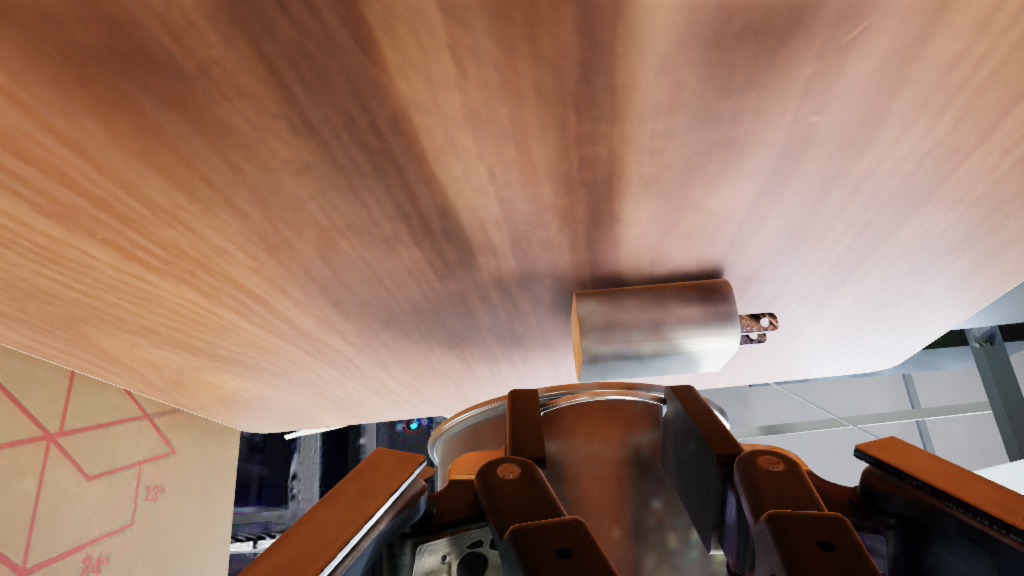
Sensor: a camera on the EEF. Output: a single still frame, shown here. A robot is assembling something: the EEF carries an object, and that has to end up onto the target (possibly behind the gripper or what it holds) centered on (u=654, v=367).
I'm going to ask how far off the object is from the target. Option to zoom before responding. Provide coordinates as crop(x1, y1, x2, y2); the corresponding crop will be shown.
crop(310, 116, 770, 576)
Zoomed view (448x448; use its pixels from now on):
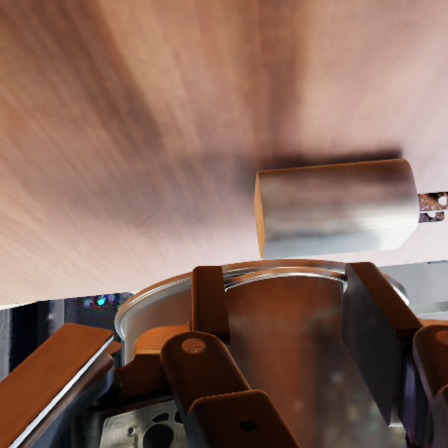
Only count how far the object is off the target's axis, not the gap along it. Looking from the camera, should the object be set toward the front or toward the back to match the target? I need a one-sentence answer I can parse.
It should be set toward the front.
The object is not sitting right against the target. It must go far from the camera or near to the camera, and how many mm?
Near to the camera, by 10.1 mm.
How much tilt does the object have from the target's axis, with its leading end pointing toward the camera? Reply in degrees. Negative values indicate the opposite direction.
-9
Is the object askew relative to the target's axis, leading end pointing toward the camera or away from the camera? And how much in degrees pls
Away, 9 degrees
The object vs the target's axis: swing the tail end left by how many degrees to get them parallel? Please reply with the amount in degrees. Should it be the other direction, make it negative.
0
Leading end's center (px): x=259, y=315
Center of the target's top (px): x=335, y=245
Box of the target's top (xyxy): [259, 225, 421, 262]
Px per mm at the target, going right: 3.1
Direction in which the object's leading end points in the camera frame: [-0.05, -0.86, 0.51]
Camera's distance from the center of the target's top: 22.2 cm
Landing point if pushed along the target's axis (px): x=253, y=262
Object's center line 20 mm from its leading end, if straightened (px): x=266, y=378
